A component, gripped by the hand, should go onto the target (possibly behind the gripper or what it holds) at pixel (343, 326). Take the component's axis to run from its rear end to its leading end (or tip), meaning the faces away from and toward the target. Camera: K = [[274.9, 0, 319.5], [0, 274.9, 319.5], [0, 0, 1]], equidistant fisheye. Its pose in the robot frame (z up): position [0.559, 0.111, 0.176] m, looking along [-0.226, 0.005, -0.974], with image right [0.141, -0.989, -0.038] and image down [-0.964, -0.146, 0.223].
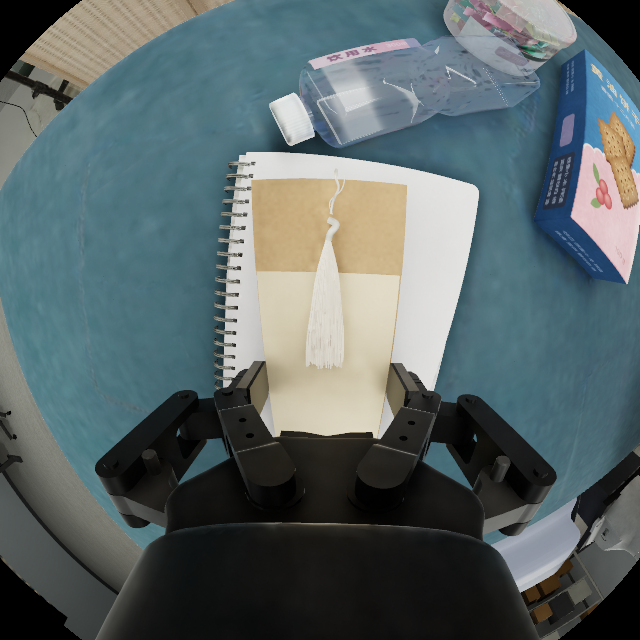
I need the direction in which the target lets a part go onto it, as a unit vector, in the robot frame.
[0.00, 0.00, -1.00]
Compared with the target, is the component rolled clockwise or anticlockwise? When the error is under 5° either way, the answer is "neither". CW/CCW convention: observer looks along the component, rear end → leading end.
anticlockwise
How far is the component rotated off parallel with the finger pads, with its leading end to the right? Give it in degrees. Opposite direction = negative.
0
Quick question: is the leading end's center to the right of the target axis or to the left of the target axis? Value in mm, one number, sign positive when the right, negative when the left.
-11.0
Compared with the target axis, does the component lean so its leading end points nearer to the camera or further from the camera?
nearer
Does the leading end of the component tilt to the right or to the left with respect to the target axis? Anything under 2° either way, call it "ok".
ok
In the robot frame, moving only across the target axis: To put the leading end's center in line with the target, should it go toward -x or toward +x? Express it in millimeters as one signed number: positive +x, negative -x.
24.1
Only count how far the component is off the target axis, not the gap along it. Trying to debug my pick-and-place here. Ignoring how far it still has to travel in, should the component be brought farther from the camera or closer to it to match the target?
Closer
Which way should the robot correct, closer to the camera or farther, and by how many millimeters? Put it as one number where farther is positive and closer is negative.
-22.3 mm
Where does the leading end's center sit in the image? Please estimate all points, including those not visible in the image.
[327, 376]
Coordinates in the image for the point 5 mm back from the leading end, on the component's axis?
[327, 381]
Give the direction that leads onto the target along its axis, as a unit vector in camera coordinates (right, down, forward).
[0.04, -0.22, 0.97]
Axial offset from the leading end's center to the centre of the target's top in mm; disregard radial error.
Hard to tell when looking along the axis: about 18 to 36 mm. A side view would settle it.
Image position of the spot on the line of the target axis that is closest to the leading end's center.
[345, 337]
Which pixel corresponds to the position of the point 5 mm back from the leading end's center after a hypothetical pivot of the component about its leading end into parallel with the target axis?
[327, 380]
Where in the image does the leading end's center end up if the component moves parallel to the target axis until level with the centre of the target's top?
[328, 360]
